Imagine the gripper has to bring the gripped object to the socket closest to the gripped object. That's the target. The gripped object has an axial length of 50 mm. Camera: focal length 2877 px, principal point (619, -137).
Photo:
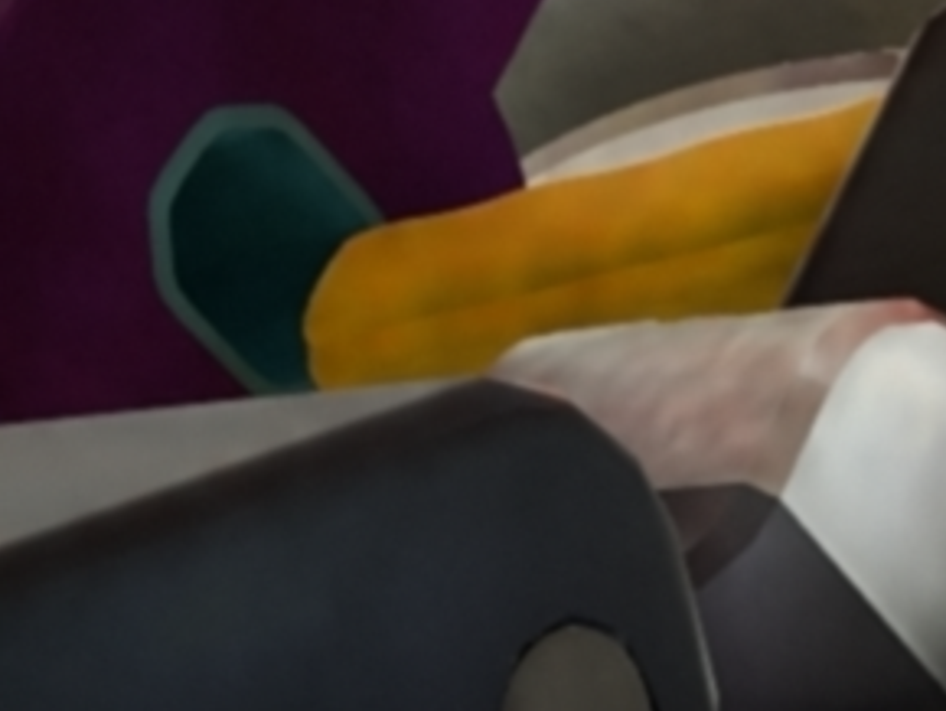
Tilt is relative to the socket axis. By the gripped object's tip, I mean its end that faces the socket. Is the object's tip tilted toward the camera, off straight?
Yes.

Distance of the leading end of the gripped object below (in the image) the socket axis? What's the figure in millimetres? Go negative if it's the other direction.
6

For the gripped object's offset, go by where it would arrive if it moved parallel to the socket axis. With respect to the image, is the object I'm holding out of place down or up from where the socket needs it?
down

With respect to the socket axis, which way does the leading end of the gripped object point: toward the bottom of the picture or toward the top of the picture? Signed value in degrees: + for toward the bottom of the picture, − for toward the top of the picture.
1

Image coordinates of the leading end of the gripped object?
(373, 361)

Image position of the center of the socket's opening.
(276, 255)

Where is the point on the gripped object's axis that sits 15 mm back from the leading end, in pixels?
(596, 308)

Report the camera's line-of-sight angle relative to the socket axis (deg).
40°

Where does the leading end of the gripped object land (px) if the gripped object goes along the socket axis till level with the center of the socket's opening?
(298, 376)

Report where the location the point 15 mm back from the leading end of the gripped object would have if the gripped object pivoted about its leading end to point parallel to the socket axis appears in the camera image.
(580, 320)

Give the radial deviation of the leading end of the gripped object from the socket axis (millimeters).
6 mm
